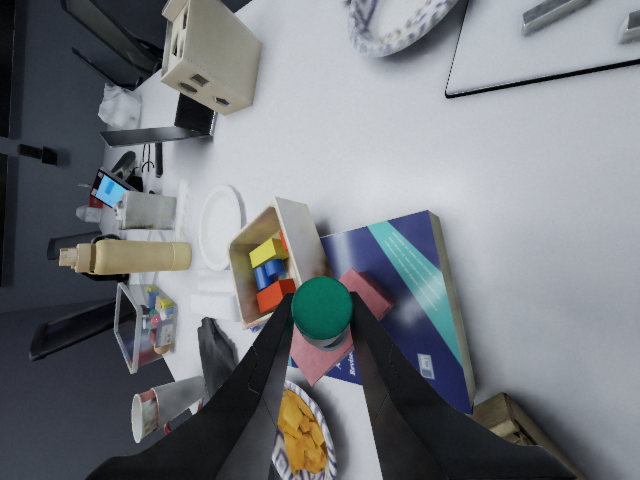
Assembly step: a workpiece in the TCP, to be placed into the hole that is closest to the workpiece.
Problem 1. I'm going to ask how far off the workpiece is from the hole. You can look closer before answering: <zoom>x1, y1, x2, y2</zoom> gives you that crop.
<zoom>260, 260, 380, 380</zoom>
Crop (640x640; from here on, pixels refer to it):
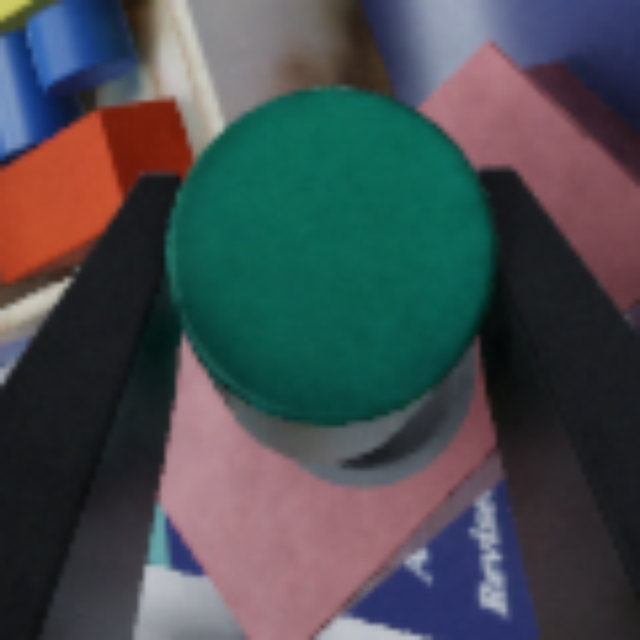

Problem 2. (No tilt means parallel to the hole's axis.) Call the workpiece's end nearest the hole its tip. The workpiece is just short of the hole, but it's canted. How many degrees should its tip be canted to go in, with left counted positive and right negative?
-12°

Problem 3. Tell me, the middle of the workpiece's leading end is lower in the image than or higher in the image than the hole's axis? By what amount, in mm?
Higher, 1.7 mm

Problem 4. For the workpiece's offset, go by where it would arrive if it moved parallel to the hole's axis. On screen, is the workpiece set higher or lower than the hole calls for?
higher

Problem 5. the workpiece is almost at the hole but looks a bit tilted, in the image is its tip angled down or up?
its tip is angled down.

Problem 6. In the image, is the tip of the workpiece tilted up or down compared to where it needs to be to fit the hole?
down
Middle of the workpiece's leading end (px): [322, 339]
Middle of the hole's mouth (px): [360, 356]
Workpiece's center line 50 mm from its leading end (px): [322, 250]
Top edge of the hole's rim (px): [359, 251]
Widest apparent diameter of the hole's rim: 217 px
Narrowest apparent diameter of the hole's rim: 195 px
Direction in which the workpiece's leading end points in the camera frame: [0.00, 0.53, 0.85]
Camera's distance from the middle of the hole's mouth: 18.5 cm

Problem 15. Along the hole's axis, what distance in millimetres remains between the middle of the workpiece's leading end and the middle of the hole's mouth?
Hard to tell when looking along the axis: probably 20 to 39 mm. A look from the side would settle it.
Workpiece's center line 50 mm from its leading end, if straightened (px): [217, 322]
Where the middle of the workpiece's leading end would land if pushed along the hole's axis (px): [356, 345]
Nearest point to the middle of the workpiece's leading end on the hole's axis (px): [327, 353]
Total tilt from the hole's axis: 14°
